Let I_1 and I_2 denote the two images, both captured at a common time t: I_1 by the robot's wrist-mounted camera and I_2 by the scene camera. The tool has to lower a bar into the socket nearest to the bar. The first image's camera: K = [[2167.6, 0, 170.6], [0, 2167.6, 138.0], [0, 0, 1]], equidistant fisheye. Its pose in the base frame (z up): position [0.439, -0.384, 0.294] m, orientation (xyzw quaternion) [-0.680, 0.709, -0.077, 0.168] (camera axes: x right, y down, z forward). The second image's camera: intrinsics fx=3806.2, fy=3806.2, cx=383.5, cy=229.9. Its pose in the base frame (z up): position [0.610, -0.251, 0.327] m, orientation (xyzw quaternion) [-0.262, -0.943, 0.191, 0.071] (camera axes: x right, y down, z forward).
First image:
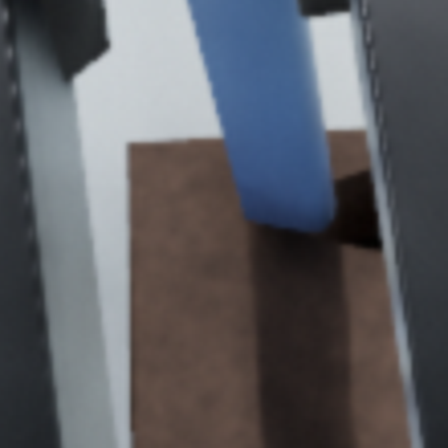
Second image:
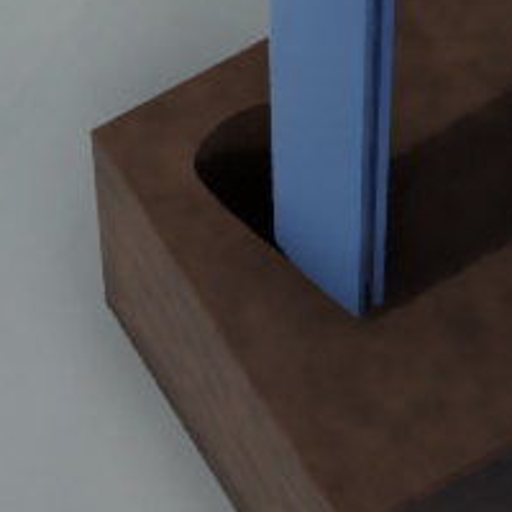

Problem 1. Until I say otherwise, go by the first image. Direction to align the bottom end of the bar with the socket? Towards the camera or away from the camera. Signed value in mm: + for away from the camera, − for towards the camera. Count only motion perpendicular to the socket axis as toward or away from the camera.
-1.7

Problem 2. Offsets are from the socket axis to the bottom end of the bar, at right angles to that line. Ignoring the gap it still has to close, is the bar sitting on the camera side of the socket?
No

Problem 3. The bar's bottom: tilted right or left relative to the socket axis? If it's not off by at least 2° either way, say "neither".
neither

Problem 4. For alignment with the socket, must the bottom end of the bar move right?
Yes

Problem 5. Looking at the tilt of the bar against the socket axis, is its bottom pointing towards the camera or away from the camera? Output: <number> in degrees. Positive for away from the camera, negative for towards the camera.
0
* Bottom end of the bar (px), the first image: [290, 207]
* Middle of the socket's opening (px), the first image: [355, 210]
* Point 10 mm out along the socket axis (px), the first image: [351, 187]
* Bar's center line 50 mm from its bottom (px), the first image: [262, 71]
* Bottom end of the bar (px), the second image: [333, 255]
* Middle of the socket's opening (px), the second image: [284, 188]
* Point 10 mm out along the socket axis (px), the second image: [286, 143]
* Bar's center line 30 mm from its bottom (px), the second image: [335, 112]
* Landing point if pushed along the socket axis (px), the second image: [333, 266]
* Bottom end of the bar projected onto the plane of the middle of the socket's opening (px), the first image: [291, 212]
